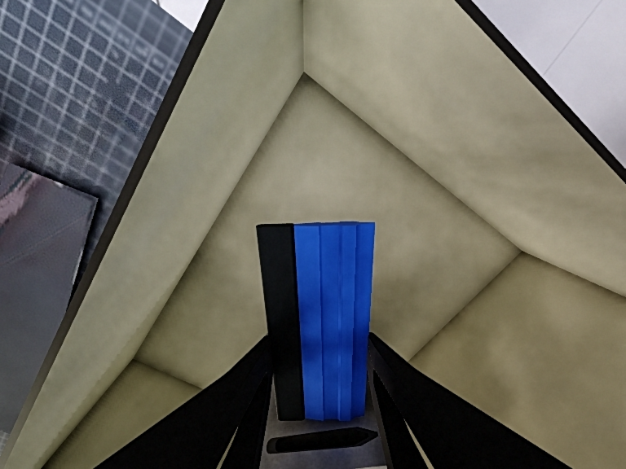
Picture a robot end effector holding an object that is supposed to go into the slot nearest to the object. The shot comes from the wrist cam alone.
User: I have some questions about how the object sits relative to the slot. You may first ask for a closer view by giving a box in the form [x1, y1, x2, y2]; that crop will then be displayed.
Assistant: [120, 129, 460, 469]
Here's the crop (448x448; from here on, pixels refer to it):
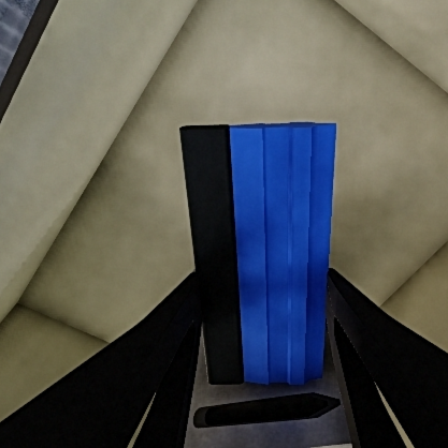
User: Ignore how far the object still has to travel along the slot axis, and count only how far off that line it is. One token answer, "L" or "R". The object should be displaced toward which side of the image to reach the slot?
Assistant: L
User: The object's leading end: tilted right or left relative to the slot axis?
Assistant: Left
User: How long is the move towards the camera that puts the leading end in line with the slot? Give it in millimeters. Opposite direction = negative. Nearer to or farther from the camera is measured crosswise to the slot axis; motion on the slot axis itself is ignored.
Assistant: 8.1
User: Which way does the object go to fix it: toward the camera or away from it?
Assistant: Toward the camera, 8.1 mm.
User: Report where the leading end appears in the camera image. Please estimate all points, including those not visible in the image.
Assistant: [264, 377]
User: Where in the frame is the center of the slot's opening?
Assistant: [265, 410]
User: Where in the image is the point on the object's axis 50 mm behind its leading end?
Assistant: [261, 268]
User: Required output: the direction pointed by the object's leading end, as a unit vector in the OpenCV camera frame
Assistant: [0.03, 0.95, 0.32]
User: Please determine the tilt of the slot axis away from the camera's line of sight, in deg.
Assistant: 31.0°
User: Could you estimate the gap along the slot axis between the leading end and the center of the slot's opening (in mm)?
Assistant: 4.0 mm
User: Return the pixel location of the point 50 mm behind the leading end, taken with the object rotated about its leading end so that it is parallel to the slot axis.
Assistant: [240, 271]
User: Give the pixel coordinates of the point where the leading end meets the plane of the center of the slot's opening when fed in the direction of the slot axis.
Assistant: [266, 384]
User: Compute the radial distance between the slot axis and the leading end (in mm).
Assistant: 8.4 mm
